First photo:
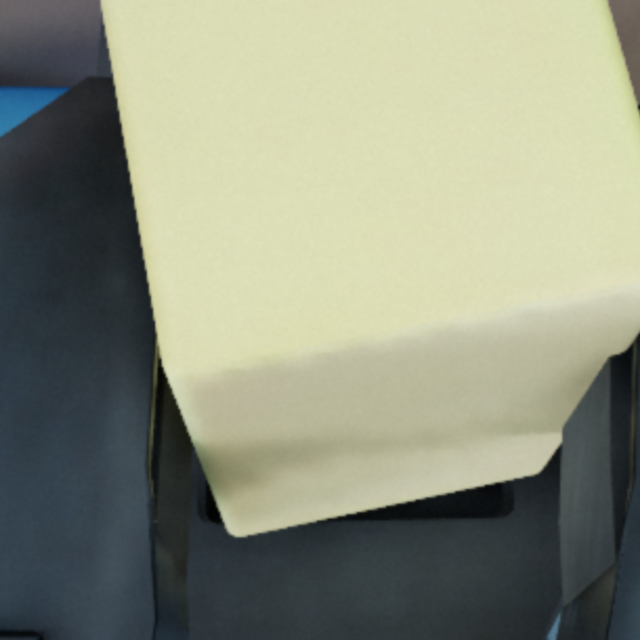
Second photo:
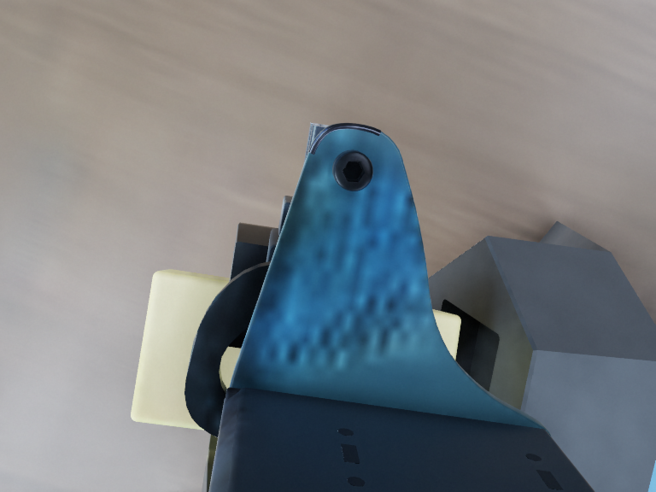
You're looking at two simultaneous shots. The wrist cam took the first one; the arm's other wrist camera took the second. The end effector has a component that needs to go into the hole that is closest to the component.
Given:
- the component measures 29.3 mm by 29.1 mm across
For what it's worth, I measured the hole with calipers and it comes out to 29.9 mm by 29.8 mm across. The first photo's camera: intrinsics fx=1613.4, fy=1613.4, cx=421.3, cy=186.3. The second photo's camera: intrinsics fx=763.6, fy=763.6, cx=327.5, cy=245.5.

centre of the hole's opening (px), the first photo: [354, 361]
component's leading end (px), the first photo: [356, 351]
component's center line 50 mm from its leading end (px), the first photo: [371, 156]
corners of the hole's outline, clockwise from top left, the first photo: [199, 209], [504, 206], [514, 517], [197, 524]
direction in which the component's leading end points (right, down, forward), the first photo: [-0.06, 0.34, 0.94]
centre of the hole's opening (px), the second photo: [456, 380]
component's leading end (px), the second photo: [433, 377]
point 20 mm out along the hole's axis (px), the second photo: [370, 373]
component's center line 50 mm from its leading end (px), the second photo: [205, 345]
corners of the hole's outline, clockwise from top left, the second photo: [443, 297], [500, 335], [471, 475], [420, 416]
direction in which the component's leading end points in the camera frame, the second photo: [0.98, 0.15, 0.12]
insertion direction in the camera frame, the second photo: [0.96, 0.12, 0.26]
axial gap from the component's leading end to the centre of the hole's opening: 5.3 mm
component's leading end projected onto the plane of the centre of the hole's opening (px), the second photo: [456, 379]
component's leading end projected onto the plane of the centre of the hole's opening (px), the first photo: [355, 357]

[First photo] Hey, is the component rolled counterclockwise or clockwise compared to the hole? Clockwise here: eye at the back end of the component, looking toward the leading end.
counterclockwise

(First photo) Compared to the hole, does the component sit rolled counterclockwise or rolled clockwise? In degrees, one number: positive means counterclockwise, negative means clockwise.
11

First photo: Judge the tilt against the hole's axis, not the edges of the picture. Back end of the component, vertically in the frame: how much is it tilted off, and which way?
8°, up

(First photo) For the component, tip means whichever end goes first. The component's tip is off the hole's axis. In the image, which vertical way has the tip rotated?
Down

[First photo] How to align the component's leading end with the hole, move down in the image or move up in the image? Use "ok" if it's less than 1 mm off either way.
ok

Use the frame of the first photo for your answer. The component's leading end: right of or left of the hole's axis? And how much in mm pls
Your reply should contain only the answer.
right, 0.1 mm
